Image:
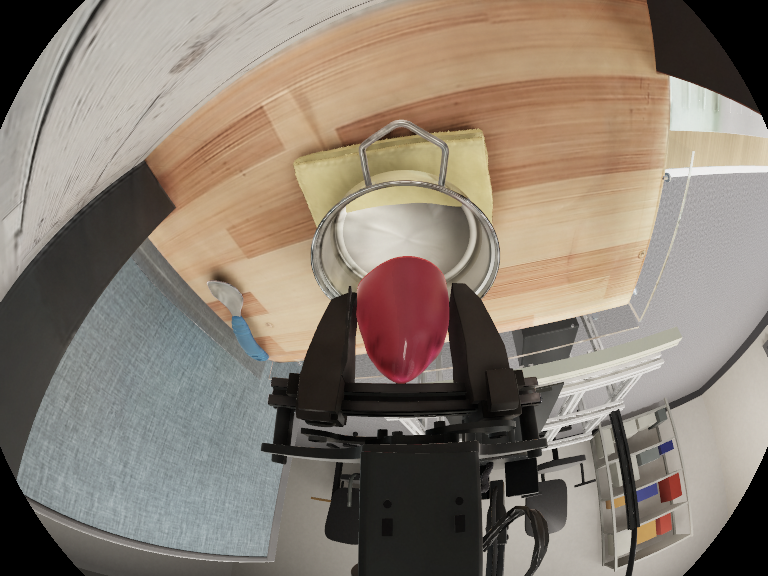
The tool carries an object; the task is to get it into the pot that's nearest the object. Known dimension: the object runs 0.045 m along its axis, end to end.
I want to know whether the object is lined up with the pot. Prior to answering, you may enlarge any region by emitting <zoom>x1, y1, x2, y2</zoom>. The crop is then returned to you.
<zoom>260, 100, 630, 470</zoom>
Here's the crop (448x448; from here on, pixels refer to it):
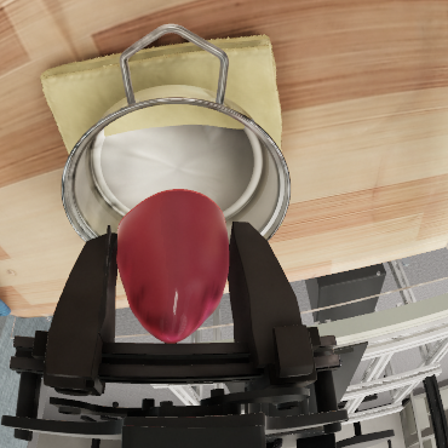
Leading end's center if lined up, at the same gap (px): [173, 242]
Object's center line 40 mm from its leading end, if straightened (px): [169, 324]
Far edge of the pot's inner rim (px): [171, 275]
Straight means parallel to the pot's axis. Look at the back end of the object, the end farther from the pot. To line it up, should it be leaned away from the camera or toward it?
Toward it
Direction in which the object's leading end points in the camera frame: [0.01, -0.80, 0.60]
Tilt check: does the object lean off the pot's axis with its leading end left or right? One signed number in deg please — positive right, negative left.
-3.4
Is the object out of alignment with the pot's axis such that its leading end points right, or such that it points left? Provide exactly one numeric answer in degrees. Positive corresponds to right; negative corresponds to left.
-3.4
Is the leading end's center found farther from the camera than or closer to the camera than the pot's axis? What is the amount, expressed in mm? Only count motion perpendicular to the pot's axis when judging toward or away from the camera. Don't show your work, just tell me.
Closer, 7.5 mm
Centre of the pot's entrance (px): [174, 206]
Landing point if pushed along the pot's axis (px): [174, 193]
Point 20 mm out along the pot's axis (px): [173, 241]
